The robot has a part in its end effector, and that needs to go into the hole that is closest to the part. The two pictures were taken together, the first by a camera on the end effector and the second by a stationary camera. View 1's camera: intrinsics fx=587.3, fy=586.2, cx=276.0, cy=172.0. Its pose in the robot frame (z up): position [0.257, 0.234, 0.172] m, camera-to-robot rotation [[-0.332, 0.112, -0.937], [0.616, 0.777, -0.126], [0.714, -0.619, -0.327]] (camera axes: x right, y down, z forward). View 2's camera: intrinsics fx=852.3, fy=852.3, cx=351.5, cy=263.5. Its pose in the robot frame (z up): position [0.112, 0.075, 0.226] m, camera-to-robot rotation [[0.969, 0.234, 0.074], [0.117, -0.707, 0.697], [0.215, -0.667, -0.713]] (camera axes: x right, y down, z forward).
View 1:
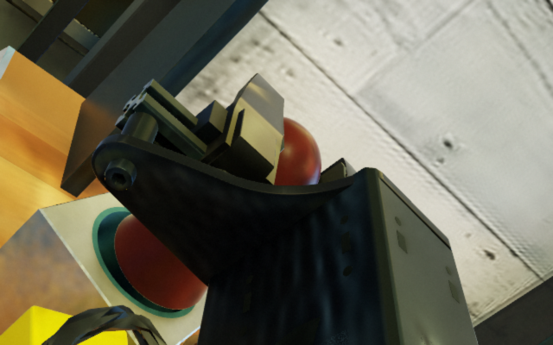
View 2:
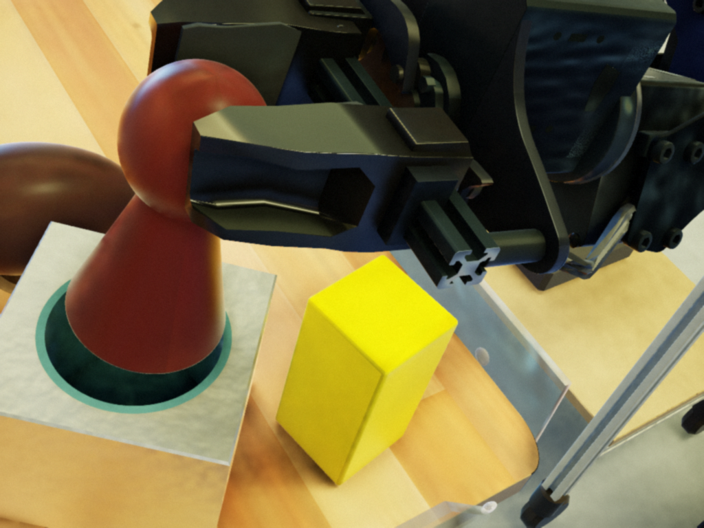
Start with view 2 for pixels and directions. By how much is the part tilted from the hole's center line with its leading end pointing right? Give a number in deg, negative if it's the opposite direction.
-8

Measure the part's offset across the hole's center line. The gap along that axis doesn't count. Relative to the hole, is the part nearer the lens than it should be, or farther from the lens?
Farther

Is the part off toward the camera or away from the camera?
away from the camera
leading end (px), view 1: (161, 260)
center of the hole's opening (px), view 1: (148, 259)
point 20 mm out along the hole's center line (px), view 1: (185, 226)
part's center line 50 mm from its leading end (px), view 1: (256, 178)
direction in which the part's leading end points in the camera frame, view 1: [-0.68, 0.58, 0.45]
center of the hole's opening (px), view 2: (136, 332)
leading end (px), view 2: (147, 309)
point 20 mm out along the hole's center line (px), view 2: (139, 279)
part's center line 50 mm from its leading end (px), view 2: (190, 161)
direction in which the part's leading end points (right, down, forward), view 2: [-0.34, 0.65, 0.68]
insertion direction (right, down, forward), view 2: [-0.22, 0.67, 0.71]
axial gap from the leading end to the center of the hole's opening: 5.2 mm
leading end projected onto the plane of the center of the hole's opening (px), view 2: (146, 323)
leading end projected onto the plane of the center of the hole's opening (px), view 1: (151, 268)

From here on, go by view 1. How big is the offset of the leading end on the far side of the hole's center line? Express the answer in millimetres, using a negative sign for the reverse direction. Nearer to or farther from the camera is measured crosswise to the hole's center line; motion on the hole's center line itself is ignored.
-2.0

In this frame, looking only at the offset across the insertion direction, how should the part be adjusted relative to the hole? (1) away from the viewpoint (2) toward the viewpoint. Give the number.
1
